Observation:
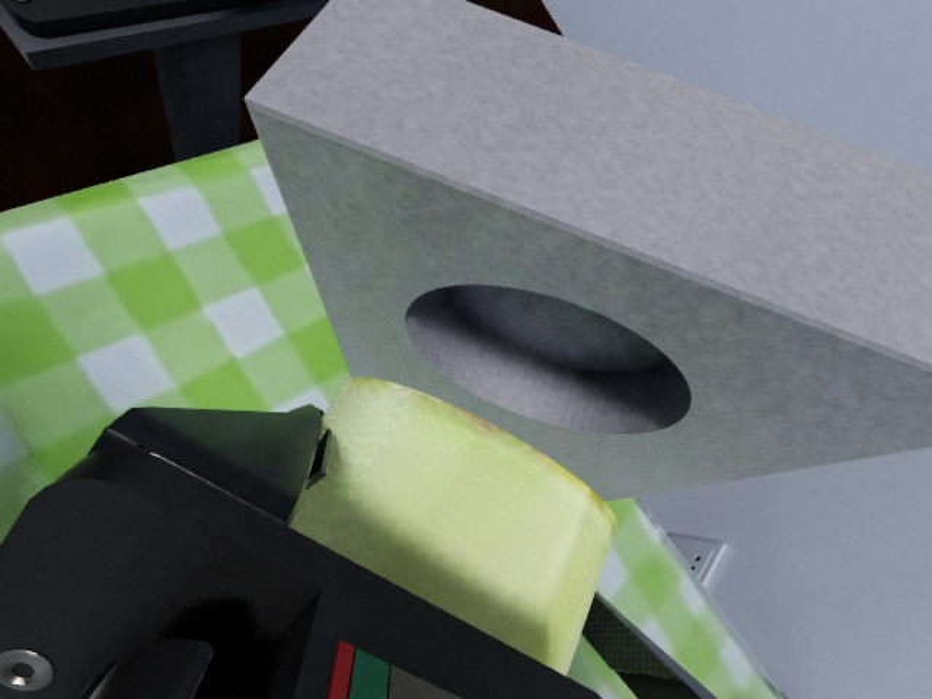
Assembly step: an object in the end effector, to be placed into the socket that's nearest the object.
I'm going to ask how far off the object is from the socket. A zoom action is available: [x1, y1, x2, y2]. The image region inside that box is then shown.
[310, 149, 860, 699]
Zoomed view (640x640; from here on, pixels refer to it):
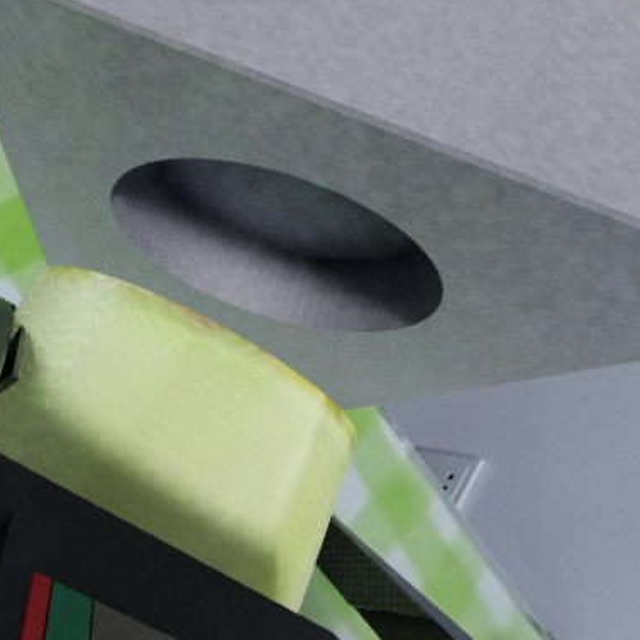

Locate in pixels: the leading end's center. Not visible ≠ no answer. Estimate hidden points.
(188,360)

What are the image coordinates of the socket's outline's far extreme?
(240,307)

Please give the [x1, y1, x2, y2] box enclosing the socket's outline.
[110, 159, 442, 332]

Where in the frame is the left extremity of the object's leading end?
(45,285)

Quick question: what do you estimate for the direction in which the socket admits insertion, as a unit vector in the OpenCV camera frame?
[0.36, -0.85, 0.39]

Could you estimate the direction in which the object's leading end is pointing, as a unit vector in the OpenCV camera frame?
[0.46, -0.80, 0.39]

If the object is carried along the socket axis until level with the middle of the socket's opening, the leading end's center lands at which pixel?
(228,254)

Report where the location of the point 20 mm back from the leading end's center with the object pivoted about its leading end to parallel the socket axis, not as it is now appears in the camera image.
(158,442)

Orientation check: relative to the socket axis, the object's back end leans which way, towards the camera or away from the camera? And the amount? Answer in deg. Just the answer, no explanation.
1° towards

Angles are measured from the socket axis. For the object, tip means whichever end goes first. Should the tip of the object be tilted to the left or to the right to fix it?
The tip should be tilted to the left.

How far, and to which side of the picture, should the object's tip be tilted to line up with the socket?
6° to the left

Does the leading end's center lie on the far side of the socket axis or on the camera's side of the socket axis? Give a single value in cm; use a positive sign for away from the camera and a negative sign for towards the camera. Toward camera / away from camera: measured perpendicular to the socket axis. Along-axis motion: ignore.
0.3

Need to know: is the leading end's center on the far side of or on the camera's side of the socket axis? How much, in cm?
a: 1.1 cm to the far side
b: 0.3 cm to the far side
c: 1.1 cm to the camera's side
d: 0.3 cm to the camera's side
b
